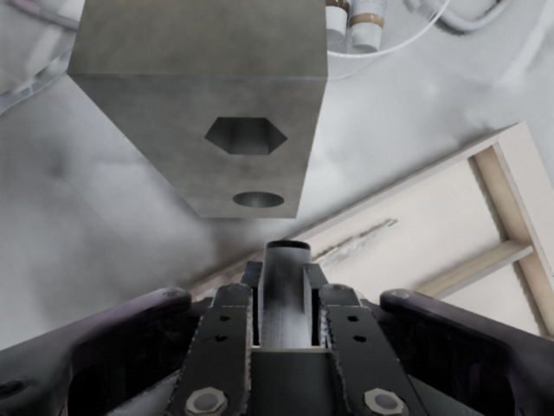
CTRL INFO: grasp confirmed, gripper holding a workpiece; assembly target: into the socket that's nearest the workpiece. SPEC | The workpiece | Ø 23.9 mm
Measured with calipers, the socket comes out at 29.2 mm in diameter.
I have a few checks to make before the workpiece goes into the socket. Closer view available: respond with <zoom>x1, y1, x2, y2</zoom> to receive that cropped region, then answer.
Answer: <zoom>160, 120, 390, 350</zoom>
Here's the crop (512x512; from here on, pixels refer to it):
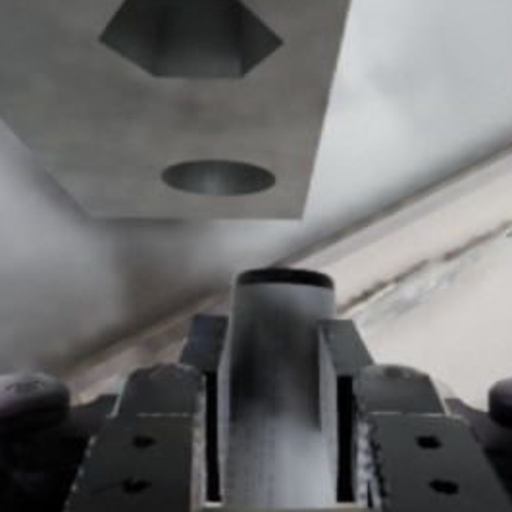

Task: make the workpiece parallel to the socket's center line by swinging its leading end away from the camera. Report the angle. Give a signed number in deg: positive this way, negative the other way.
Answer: 0

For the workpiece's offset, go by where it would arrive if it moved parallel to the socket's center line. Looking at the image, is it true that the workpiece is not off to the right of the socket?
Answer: No

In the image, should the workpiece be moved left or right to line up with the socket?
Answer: Left

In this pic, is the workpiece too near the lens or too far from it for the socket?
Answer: Too near

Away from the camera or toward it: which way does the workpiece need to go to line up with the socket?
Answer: away

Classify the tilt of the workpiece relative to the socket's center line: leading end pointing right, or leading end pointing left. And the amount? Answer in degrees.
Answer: Right, 1°

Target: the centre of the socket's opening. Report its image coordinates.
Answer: (218, 179)

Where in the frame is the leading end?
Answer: (284, 275)

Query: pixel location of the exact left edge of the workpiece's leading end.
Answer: (233, 273)

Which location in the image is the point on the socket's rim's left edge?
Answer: (160, 178)

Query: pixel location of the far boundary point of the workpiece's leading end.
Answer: (281, 283)

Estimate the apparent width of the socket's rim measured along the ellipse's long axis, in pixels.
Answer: 116 px

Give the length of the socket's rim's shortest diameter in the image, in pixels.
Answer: 36 px

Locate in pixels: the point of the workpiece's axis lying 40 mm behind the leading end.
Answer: (279, 461)

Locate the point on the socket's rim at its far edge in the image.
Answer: (220, 195)

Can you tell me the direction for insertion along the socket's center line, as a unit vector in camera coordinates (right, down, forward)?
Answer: [0.02, -0.96, 0.29]

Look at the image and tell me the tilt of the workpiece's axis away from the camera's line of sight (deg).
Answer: 80°

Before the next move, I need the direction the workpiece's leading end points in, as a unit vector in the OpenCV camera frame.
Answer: [0.04, -0.96, 0.28]

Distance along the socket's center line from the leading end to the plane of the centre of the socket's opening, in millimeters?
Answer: 26 mm

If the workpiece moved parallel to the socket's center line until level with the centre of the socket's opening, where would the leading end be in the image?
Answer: (285, 169)

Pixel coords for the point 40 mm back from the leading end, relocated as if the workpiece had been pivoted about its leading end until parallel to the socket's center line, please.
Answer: (282, 461)
